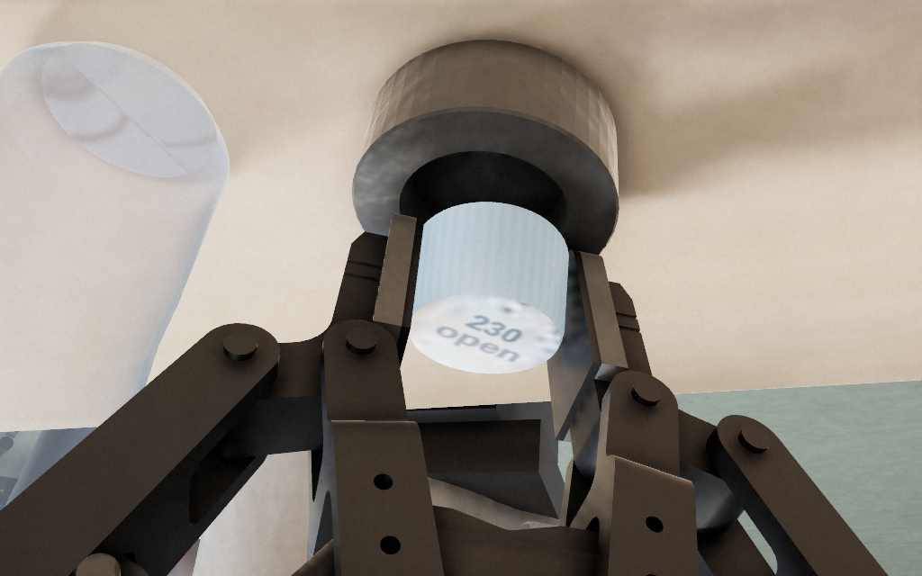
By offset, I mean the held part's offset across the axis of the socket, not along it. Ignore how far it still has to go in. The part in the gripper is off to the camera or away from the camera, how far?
Away from the camera, 8 mm.
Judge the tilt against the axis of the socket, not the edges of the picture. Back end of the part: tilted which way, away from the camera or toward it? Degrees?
Away from the camera, 3°
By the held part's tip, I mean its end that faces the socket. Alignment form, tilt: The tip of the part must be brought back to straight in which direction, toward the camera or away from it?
The tip must be brought back 3° away from the camera.
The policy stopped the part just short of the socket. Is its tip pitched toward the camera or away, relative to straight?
Its tip is pitched toward the camera.
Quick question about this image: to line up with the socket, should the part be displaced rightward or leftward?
It should be displaced leftward.
